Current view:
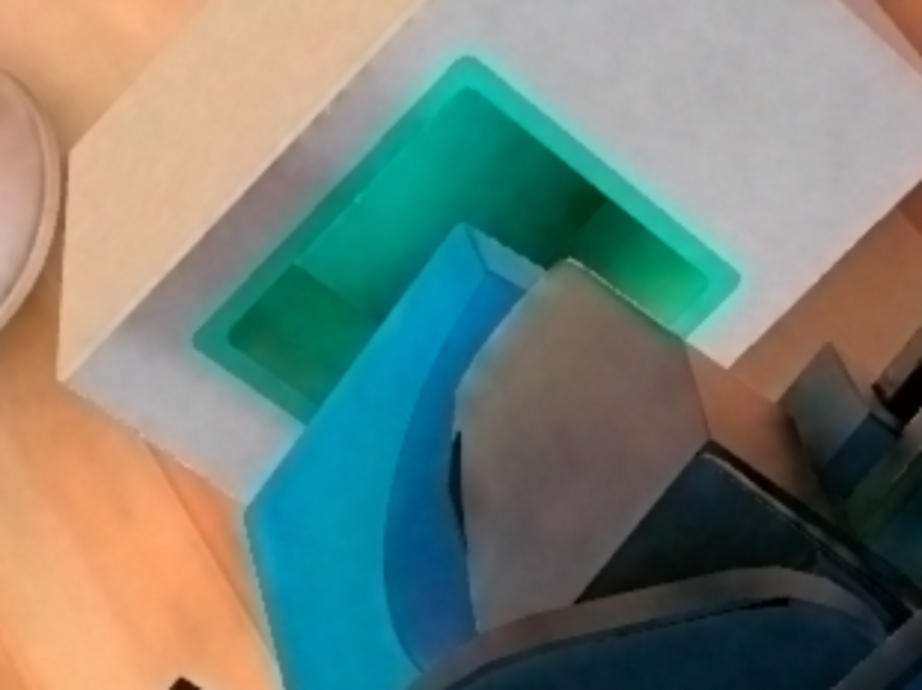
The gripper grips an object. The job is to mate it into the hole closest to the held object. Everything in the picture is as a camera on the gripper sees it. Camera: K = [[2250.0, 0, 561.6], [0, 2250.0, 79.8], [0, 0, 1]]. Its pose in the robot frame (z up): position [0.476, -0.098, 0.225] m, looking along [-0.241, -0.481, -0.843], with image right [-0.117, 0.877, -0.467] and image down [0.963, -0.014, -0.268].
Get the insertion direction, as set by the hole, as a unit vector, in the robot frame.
[-0.58, -0.58, -0.57]
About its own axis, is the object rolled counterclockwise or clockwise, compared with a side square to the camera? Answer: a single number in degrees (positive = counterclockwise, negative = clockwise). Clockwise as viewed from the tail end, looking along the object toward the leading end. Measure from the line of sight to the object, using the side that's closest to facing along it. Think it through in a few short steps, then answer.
Across its leading end, its midline runs from (383, 587) to (601, 300)
Square to the camera, that would run from (320, 525) to (659, 367)
So it's rolled about 32° counterclockwise
So: 32
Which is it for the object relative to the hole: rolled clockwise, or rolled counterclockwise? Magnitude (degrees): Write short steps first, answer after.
Across its leading end, its midline runs from (383, 587) to (601, 300)
Matched to the hole, that would run from (368, 579) to (615, 310)
So it's rolled about 6° counterclockwise
So: counterclockwise, 6 deg
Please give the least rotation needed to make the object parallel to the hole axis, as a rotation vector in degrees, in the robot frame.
[3, 1, -4]
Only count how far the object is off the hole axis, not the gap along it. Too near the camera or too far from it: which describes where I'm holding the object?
Too far from it.
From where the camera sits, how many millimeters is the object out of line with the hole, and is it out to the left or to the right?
1.4 mm, to the left
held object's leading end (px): (491, 445)
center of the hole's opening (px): (471, 309)
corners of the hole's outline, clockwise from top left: (467, 82), (714, 282), (475, 517), (221, 338)
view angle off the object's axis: 33 deg
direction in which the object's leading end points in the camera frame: [-0.25, -0.35, 0.90]
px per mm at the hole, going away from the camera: 10.0
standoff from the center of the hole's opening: 16.8 mm
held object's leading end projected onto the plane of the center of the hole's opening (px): (463, 340)
